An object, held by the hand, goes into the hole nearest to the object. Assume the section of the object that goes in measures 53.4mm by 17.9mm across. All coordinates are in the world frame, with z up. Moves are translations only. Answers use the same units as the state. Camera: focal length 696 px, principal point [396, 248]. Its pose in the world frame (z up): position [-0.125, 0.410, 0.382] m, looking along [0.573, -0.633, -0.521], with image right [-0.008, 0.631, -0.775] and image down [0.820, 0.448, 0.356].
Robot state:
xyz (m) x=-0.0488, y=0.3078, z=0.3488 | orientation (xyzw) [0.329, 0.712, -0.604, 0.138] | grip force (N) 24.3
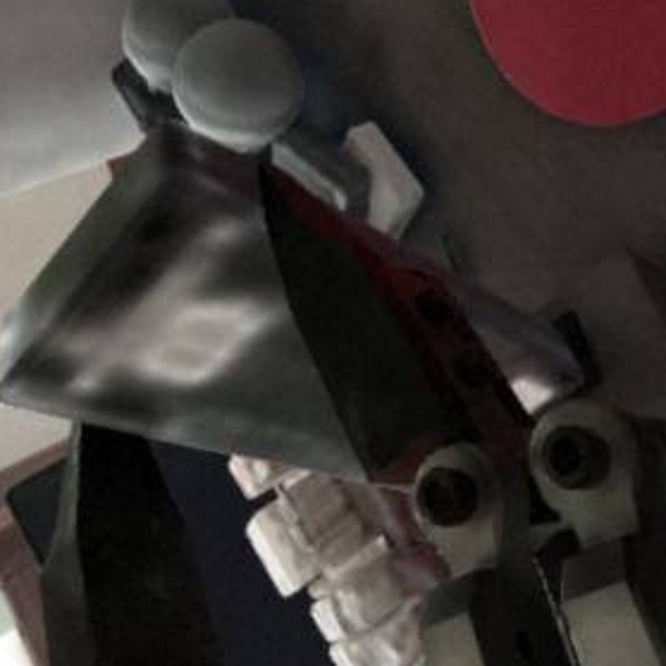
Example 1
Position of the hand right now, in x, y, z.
x=-0.0488, y=0.3078, z=0.3488
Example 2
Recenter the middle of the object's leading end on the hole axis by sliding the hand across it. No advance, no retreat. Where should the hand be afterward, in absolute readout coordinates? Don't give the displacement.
x=-0.0503, y=0.3044, z=0.3463
